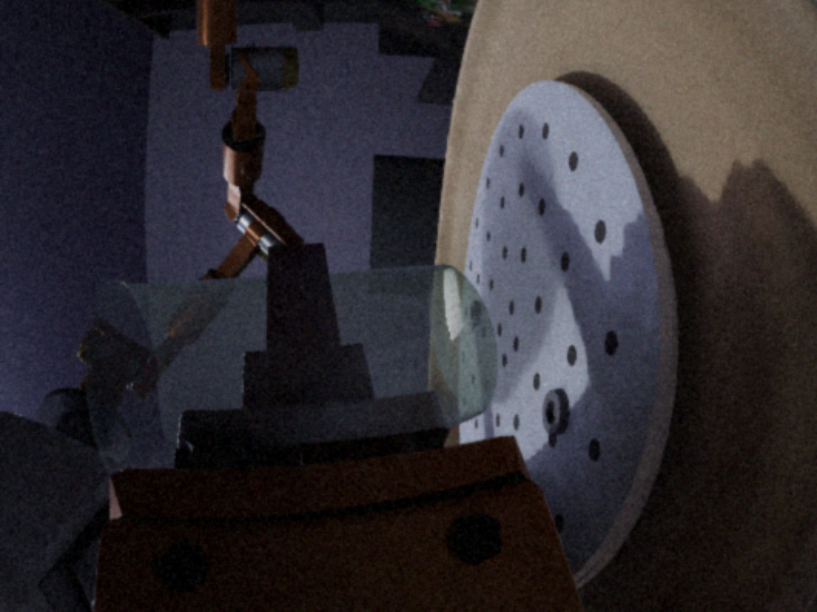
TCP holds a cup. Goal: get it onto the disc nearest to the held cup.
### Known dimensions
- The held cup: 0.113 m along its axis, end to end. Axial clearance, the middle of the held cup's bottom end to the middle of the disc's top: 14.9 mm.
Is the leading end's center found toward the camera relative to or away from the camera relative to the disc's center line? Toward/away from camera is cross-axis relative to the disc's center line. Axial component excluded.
Away

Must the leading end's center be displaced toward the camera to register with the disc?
Yes

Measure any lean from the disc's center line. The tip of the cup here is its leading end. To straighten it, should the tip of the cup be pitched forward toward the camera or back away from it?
The tip should be pitched forward toward the camera.

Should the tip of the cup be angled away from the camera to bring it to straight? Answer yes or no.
no

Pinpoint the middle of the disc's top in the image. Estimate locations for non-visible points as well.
x=507, y=337

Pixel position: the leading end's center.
x=459, y=340

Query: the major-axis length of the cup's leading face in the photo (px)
152

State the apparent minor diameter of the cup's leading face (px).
64

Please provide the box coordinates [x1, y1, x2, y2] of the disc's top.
[457, 81, 653, 594]

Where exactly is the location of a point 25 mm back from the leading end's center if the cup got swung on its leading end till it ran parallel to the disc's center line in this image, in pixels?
x=390, y=337

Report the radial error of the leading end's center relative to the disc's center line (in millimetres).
9.4
